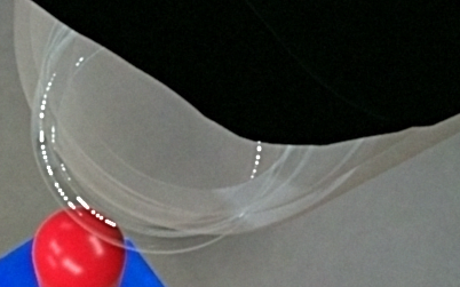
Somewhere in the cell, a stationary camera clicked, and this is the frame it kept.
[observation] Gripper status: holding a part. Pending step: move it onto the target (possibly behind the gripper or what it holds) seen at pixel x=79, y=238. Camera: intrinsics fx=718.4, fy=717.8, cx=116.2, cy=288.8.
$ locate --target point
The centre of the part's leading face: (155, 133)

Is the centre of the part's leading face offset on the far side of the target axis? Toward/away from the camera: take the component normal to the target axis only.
Yes
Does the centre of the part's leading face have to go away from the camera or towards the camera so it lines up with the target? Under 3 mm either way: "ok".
ok
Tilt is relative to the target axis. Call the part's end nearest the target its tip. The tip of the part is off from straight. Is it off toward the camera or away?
away
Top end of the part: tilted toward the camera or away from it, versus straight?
Toward
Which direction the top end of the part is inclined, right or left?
It is inclined to the right.
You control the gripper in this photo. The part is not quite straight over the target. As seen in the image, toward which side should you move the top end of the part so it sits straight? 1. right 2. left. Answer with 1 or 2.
2
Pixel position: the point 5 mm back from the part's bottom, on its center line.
(166, 114)
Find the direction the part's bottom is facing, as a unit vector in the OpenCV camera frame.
[-0.15, 0.11, 0.98]
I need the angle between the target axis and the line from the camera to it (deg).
22°
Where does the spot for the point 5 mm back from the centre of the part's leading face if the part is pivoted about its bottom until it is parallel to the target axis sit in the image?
(161, 104)
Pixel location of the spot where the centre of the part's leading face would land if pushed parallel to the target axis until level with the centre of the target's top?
(134, 237)
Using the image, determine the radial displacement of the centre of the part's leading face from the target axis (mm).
7.1 mm
